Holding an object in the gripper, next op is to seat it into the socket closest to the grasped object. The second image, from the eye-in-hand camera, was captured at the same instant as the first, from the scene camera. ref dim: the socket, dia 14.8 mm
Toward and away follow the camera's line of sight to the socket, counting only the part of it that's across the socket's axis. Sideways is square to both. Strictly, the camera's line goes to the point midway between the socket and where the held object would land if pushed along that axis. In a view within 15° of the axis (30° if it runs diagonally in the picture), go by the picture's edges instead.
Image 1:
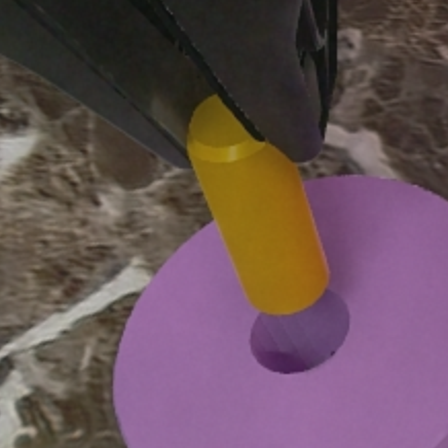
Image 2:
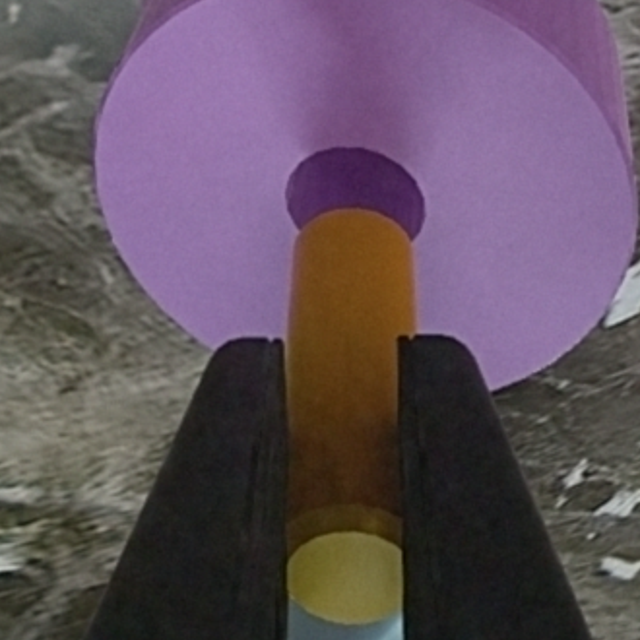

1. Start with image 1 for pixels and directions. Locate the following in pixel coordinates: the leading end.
[288, 284]
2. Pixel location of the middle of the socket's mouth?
[299, 329]
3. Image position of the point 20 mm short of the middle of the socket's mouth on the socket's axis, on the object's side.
[248, 240]
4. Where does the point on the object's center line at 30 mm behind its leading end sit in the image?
[232, 129]
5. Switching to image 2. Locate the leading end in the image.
[352, 248]
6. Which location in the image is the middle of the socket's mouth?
[354, 204]
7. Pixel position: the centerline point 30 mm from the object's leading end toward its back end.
[350, 551]
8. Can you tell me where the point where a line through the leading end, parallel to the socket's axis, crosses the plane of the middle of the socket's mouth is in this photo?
[362, 190]
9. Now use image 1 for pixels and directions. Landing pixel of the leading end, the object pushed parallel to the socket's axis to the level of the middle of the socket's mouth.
[307, 318]
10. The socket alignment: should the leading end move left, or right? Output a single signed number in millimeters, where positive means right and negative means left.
-2
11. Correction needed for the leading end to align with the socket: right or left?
left
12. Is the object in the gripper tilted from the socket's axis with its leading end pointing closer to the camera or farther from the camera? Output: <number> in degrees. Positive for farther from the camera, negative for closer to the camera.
3
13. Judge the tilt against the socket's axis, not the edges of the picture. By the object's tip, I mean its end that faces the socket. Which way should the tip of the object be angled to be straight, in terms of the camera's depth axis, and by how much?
Toward the camera, 3°
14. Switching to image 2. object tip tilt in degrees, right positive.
-7
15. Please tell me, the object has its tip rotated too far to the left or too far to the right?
Too far to the left.
